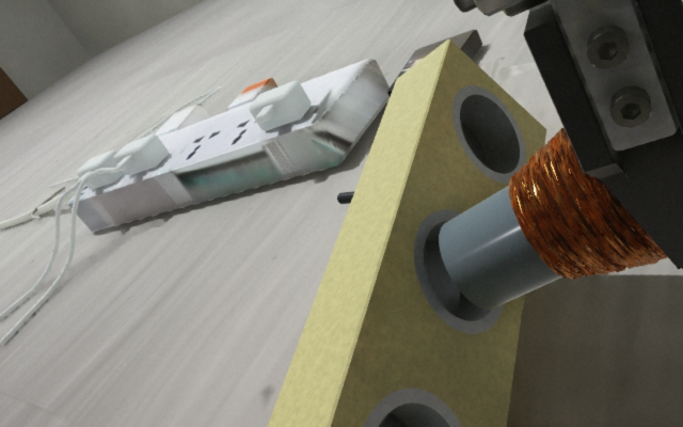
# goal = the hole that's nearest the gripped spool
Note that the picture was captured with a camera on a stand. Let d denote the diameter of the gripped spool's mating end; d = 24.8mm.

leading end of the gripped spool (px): [470, 264]
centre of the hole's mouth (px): [461, 269]
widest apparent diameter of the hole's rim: 105 px
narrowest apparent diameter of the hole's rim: 67 px
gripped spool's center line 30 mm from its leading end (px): [575, 209]
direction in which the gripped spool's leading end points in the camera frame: [-0.66, 0.46, 0.59]
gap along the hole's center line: 3.7 mm
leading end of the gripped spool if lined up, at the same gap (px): [472, 265]
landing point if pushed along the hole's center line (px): [460, 267]
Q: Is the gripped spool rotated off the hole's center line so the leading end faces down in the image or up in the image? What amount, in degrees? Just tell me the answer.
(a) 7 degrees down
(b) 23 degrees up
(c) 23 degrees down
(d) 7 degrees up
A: a
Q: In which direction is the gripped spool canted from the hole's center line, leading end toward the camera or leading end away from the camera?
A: toward
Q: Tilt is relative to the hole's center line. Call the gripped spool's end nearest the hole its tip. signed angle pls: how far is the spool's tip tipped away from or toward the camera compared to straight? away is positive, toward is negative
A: -11°
